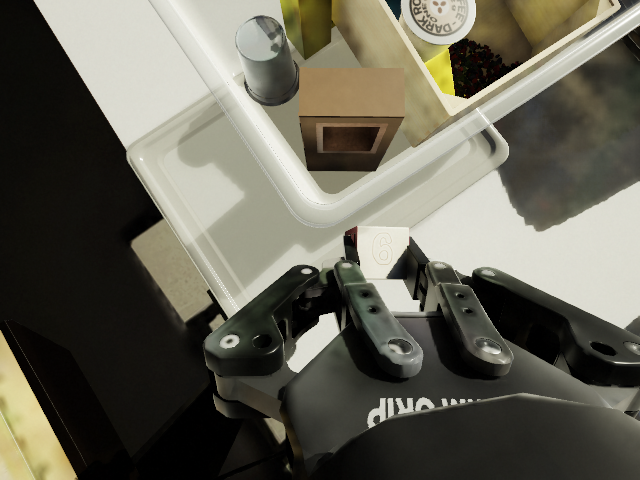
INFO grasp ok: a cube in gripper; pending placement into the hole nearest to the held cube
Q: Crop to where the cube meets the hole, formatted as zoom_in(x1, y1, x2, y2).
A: zoom_in(290, 50, 570, 330)
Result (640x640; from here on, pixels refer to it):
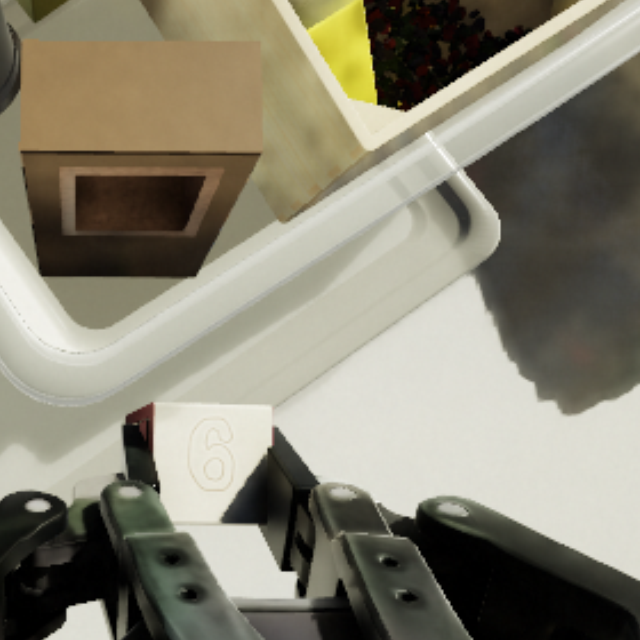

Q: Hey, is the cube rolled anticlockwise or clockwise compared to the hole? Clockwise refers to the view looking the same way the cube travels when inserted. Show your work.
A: Across its leading end, its midline runs from (138, 408) to (247, 412)
Matched to the hole, that would run from (136, 409) to (250, 411)
So it's rolled about 9° clockwise
=> Clockwise

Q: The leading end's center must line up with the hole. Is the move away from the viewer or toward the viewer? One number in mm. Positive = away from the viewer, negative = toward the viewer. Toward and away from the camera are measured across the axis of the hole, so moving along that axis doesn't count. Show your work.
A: Leading end at (193, 410), hole at (134, 205)
Gap along the axis ≈ 59.0 mm
Pushed straight in, it lands at (192, 200)
Its miss has a component of 2.6 px toward the viewer
Scale that way ≈ 1.67 px/mm
Offset = 2.6 / 1.67 = 1.6 mm
=> 1.6

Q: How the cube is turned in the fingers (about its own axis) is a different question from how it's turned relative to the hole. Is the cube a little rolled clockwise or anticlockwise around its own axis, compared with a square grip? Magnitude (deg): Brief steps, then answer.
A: Across its leading end, its midline runs from (138, 408) to (247, 412)
Square in the fingers, that would run from (136, 409) to (250, 411)
So it's rolled about 9° clockwise
=> Clockwise, 9 deg

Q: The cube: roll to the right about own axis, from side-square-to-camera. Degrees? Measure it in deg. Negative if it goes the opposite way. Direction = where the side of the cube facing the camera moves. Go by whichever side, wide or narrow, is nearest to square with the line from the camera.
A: 19
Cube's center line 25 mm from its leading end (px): (193, 504)
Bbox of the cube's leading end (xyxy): [125, 401, 272, 418]
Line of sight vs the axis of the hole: 64 deg
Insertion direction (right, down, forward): [0.02, -0.99, 0.10]
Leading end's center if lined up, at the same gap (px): (133, 411)
